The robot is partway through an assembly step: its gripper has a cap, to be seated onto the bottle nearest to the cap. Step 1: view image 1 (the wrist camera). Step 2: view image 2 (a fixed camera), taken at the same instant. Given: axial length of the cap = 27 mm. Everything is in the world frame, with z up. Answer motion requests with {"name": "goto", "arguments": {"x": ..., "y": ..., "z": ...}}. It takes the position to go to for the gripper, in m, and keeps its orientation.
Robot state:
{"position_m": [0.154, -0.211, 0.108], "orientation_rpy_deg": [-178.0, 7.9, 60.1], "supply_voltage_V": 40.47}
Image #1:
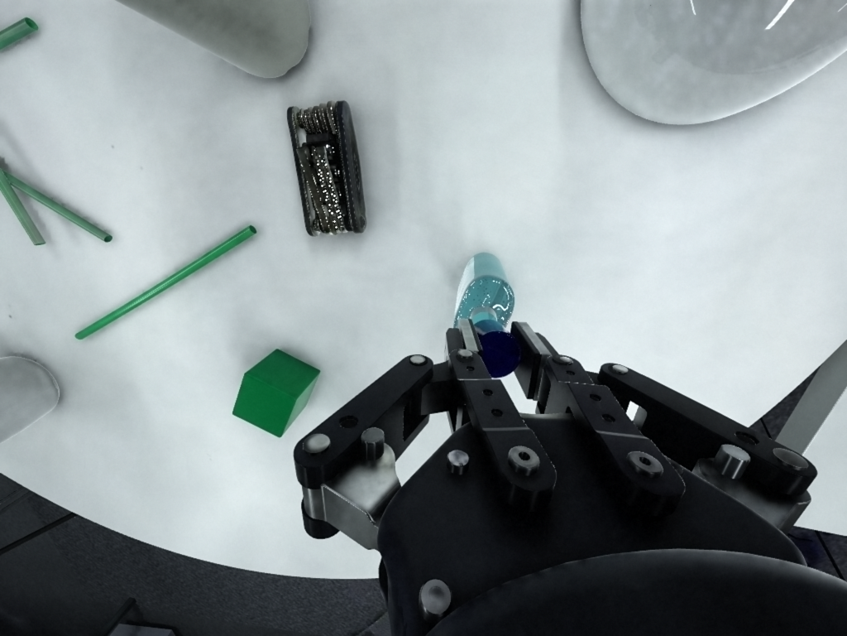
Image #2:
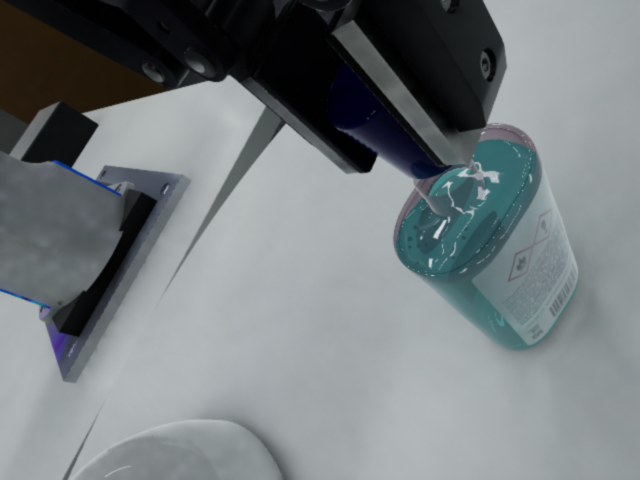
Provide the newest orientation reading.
[-178.0, 7.9, 60.1]
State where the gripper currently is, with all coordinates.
[0.154, -0.211, 0.108]
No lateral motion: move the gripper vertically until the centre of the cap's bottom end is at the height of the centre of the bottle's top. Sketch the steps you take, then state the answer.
Now at [0.154, -0.211, 0.108]
Move by [0.000, 0.000, -0.016]
x: 0.154 + 0.000 = 0.154
y: -0.211 + 0.000 = -0.211
z: 0.108 - 0.016 = 0.092
Answer: {"name": "goto", "arguments": {"x": 0.154, "y": -0.211, "z": 0.092}}
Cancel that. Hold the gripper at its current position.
{"name": "goto", "arguments": {"x": 0.154, "y": -0.211, "z": 0.108}}
